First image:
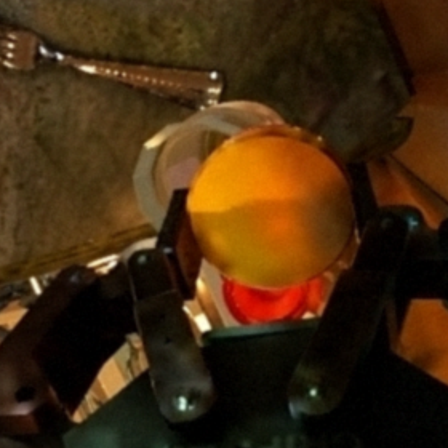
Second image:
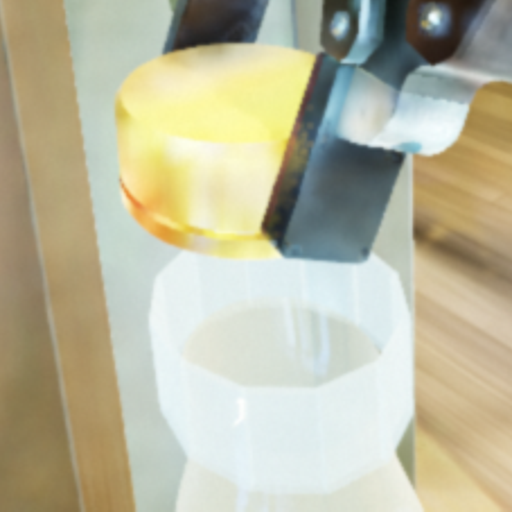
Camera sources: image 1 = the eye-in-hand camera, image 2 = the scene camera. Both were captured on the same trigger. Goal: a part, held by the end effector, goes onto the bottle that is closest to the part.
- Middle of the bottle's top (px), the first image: [196, 184]
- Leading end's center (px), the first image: [274, 198]
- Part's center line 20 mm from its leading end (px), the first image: [270, 212]
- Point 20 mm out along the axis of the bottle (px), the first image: [184, 193]
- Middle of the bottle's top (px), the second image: [274, 295]
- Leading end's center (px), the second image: [240, 187]
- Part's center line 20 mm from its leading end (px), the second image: [236, 103]
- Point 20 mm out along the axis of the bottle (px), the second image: [267, 201]
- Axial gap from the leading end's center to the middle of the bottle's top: 6.1 mm
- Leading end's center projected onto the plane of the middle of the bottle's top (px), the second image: [242, 211]
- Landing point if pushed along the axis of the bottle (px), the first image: [275, 195]

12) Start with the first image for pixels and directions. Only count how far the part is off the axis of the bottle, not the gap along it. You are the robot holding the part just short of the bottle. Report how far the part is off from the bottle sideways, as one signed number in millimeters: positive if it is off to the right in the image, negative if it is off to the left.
+28.2 mm

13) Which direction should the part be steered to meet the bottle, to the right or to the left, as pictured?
It should be steered to the left.

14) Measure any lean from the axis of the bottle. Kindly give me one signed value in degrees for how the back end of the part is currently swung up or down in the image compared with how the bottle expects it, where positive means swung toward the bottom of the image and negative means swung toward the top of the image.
+2°

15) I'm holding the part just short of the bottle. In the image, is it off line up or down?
down

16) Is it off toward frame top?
No
